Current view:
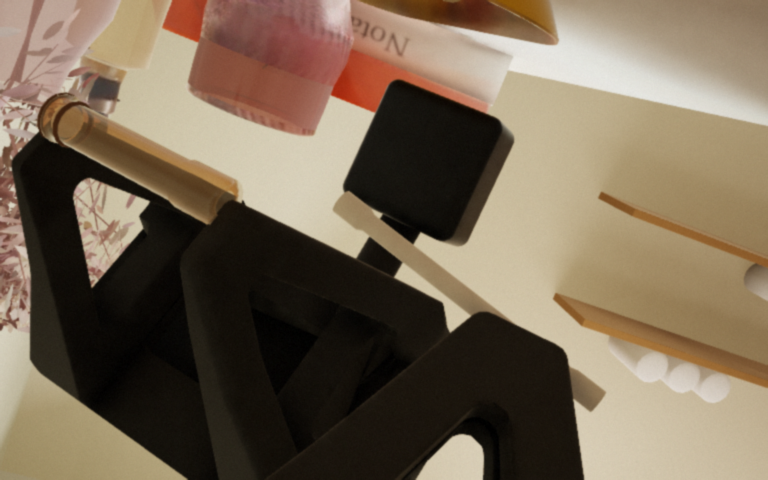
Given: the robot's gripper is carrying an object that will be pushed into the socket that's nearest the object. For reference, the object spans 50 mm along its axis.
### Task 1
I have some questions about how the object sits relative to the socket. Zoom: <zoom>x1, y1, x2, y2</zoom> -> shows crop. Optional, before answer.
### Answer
<zoom>140, 0, 520, 380</zoom>
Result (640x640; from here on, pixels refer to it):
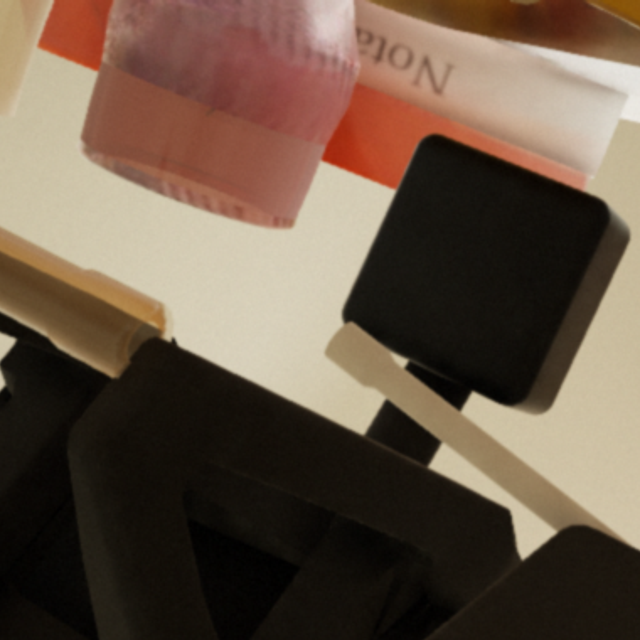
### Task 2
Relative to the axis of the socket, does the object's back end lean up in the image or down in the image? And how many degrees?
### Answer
Down, 14°
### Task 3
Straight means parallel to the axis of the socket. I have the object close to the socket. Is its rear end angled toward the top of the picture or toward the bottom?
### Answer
Bottom
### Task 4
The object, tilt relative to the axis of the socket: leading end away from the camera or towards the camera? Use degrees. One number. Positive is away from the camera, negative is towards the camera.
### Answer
-11
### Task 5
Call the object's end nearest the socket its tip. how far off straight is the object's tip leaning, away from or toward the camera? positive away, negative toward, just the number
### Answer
-11°
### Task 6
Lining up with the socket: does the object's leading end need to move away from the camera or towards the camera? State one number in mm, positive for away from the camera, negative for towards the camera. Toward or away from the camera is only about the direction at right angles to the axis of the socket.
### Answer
1.6
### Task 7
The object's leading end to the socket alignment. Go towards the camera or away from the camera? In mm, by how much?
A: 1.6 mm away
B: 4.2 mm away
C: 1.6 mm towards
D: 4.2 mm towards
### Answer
A
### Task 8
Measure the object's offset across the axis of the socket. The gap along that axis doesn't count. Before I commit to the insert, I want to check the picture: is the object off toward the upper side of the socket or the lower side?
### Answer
It's off toward the upper side in the picture.
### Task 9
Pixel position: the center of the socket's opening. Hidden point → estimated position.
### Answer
(142, 342)
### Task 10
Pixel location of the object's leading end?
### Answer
(337, 338)
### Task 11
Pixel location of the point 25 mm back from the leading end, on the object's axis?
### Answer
(544, 500)
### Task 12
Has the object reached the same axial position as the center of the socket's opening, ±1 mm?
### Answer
No
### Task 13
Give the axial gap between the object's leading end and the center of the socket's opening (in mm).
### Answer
21.4 mm
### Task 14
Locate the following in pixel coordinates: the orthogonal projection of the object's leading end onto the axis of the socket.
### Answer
(311, 418)
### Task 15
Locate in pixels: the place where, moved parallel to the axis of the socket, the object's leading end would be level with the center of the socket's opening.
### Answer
(165, 266)
